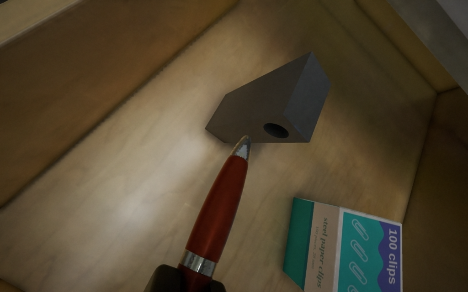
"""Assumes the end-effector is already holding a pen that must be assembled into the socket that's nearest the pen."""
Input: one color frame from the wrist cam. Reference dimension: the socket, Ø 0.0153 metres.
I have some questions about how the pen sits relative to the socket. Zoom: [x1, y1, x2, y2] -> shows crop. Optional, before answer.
[170, 80, 340, 250]
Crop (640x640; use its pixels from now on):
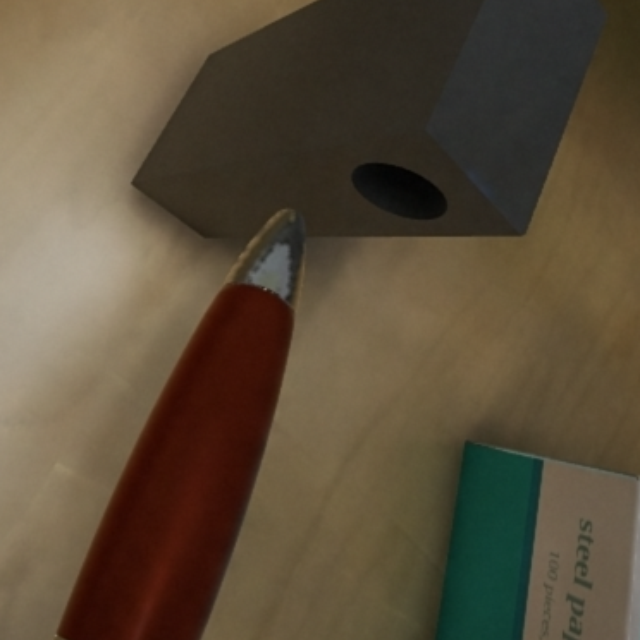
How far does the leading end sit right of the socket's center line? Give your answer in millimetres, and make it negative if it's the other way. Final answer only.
-12.2
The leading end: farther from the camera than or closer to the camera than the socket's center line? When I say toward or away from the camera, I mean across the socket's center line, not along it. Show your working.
Leading end at (291, 217), socket at (397, 192)
Gap along the axis ≈ 14.3 mm
Pushed straight in, it lands at (334, 133)
Its miss has a component of 27.8 px closer to the camera
Scale that way ≈ 3.32 px/mm
Offset = 27.8 / 3.32 = 8.4 mm
So: closer
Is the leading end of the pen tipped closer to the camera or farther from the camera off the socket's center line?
farther
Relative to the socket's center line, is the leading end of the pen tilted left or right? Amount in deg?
left, 5°
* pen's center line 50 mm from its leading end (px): (128, 622)
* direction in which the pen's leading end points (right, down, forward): [0.34, -0.76, 0.56]
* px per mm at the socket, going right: 6.7
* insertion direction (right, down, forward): [0.45, -0.85, 0.28]
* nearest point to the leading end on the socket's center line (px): (361, 272)
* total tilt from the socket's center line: 18°
